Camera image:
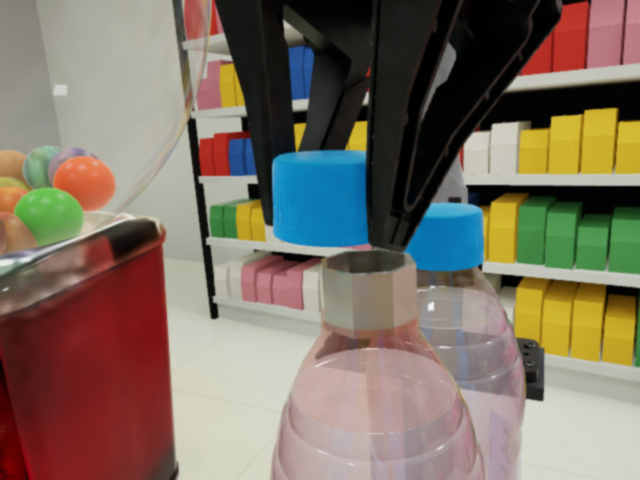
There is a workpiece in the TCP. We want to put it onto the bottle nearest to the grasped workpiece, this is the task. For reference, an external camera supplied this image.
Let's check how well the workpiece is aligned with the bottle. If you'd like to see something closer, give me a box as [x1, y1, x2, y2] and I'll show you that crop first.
[200, 80, 480, 360]
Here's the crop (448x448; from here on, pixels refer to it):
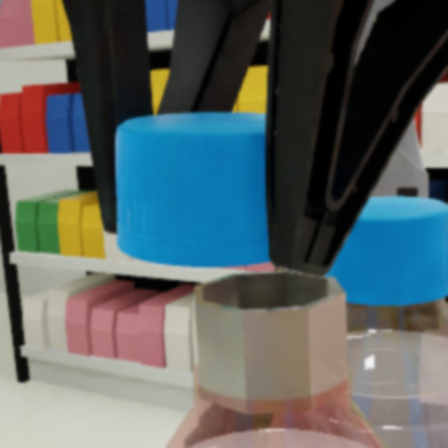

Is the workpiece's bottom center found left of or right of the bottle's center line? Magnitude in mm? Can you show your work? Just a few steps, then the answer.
Bottom at x=212, y=240, bottle at x=267, y=289
Gap along the axis ≈ 8.3 mm
Pushed straight on, it lands at x=215, y=289
Its miss has a component of 51.8 px left
Scale that way ≈ 6.07 px/mm
Offset = 51.8 / 6.07 = 8.5 mm
=> left, 8.5 mm

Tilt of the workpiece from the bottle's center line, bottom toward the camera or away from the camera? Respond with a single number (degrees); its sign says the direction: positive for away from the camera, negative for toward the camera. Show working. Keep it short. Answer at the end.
If it were straight, the workpiece would be seen about 78° from end-on
It's seen about 76° from end-on
Its upper end leans 78 - 76 = 2° toward the camera, so its bottom points away from the camera
=> 2

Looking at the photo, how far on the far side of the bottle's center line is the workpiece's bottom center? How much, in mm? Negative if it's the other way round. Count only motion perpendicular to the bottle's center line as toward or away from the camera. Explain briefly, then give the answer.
Bottom at x=212, y=240, bottle at x=267, y=289
Gap along the axis ≈ 8.3 mm
Pushed straight on, it lands at x=215, y=289
Its miss has a component of 2.8 px away from the camera
Scale that way ≈ 1.62 px/mm
Offset = 2.8 / 1.62 = 1.7 mm
=> 1.7

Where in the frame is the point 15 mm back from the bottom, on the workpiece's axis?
x=211, y=149

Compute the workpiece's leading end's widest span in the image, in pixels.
191 px

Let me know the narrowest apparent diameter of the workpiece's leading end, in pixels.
48 px

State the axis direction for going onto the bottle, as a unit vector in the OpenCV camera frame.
[0.06, 0.97, 0.22]

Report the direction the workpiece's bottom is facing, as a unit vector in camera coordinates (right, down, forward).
[0.02, 0.96, 0.27]

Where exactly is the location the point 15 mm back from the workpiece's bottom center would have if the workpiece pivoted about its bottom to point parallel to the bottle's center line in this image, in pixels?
x=207, y=148
